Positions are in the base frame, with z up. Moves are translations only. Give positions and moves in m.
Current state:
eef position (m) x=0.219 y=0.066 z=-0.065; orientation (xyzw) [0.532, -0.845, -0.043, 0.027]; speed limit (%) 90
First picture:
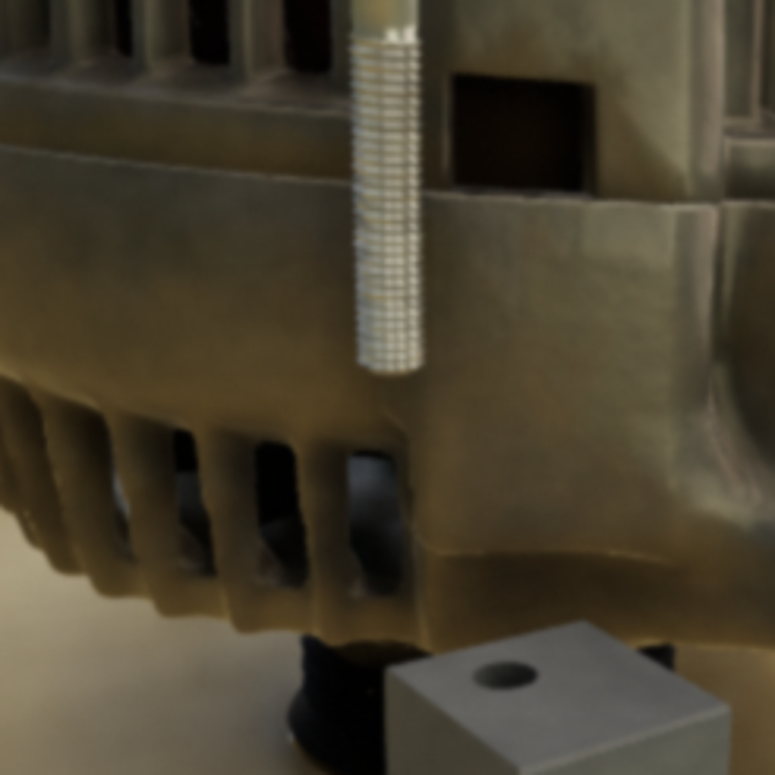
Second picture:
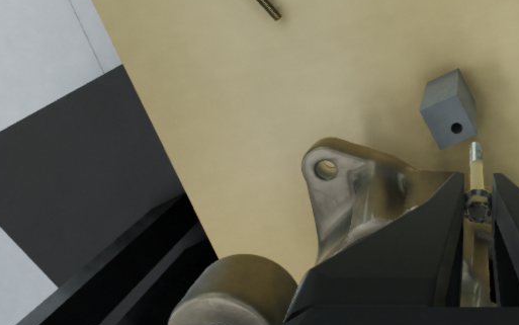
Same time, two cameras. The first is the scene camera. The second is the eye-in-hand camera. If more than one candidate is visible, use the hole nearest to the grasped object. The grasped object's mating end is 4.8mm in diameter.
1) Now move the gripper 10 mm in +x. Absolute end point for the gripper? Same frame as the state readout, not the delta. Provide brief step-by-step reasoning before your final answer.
Now at x=0.219 y=0.066 z=-0.065
Move by x=0.010 y=0.000 z=0.000
x: 0.219 + 0.010 = 0.229
y: 0.066 + 0.000 = 0.066
z: -0.065 + 0.000 = -0.065
Answer: x=0.229 y=0.066 z=-0.065
